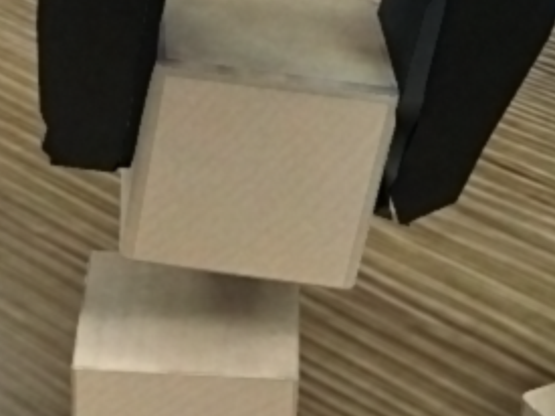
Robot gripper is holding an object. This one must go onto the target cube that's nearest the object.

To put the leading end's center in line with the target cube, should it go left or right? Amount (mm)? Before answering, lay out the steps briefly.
Leading end at (231, 217), target cube at (189, 310)
Gap along the axis ≈ 11.5 mm
Pushed straight on, it lands at (229, 286)
Its miss has a component of 38.8 px right
Scale that way ≈ 7.2 px/mm
Offset = 38.8 / 7.2 = 5.4 mm
Final answer: 5.4 mm left
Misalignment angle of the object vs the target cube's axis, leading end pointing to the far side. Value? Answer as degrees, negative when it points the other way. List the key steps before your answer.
Leading end at (231, 217)
20 mm back along its center line: (258, 86)
If it were straight, that would be at (237, 87)
The difference has a component of 2.7 px to the far side
At about 3.62 px/mm, that's 2.7 / 3.62 = 0.7 mm
Its rear end leans asin(0.7 / 20) = 2° that way, so its leading end points to the near side
Final answer: -2
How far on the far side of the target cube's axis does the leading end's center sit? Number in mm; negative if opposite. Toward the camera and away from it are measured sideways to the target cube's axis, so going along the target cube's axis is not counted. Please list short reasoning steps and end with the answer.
Leading end at (231, 217), target cube at (189, 310)
Gap along the axis ≈ 11.5 mm
Pushed straight on, it lands at (229, 286)
Its miss has a component of 24.9 px to the far side
Scale that way ≈ 4.08 px/mm
Offset = 24.9 / 4.08 = 6.1 mm
Final answer: 6.1
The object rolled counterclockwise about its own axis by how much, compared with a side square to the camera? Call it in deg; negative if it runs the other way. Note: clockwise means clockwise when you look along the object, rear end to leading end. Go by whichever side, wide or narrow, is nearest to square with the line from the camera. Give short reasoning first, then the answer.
Across its leading end, its midline runs from (118, 201) to (345, 232)
Square to the camera, that would run from (119, 194) to (345, 239)
So it's rolled about 7° counterclockwise
Final answer: 7
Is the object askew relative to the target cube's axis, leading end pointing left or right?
left
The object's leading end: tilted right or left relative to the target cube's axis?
left
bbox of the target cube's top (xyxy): [69, 248, 301, 378]
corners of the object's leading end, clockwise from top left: (122, 148), (337, 178), (353, 293), (114, 260)
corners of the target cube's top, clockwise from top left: (88, 248), (299, 256), (301, 378), (69, 367)
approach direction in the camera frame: [0.03, 0.82, 0.57]
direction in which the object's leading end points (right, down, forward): [-0.12, 0.83, 0.55]
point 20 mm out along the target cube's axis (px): (192, 186)
